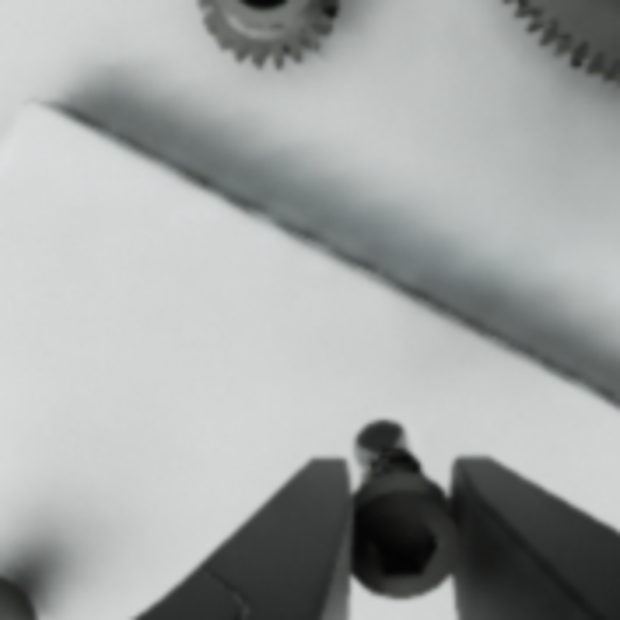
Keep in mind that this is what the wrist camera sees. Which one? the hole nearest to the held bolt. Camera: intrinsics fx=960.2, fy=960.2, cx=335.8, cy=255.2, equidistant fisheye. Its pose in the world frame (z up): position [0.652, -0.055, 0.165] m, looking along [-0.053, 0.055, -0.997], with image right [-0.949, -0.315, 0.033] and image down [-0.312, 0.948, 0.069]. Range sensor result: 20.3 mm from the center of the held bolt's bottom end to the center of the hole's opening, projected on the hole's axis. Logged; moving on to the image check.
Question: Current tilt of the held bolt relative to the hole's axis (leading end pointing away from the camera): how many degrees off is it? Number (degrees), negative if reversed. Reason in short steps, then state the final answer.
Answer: If it were straight, the held bolt would be seen about 18° from end-on
It's seen about 16° from end-on
Its tail end leans 18 - 16 = 2° nearer to the camera, so its leading end points further from the camera
Answer: 2
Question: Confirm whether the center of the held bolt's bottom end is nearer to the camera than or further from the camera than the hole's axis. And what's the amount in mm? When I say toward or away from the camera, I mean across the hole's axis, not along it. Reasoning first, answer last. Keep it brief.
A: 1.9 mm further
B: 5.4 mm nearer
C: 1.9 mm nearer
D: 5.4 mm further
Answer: Leading end at (392, 475), hole at (383, 448)
Gap along the axis ≈ 20.3 mm
Pushed straight in, it lands at (380, 437)
Its miss has a component of 11.4 px nearer to the camera
Scale that way ≈ 6.15 px/mm
Offset = 11.4 / 6.15 = 1.9 mm
Answer: C
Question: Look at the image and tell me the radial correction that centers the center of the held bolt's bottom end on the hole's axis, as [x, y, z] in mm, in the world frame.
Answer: [-1.0, 1.5, 0.0]
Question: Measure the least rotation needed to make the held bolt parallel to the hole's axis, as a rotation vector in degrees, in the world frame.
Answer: [0, -3, 0]
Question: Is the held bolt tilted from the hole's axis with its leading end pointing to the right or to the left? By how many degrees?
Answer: Right, 2°
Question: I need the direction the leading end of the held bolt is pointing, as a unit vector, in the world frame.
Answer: [-0.05, 0.01, -1.00]
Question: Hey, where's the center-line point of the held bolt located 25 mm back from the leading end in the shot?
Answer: (401, 536)
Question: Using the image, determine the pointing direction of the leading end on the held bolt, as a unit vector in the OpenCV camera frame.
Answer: [0.02, -0.05, 1.00]
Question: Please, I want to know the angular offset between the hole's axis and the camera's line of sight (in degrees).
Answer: 16°
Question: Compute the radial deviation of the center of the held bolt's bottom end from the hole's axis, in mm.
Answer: 1.9 mm
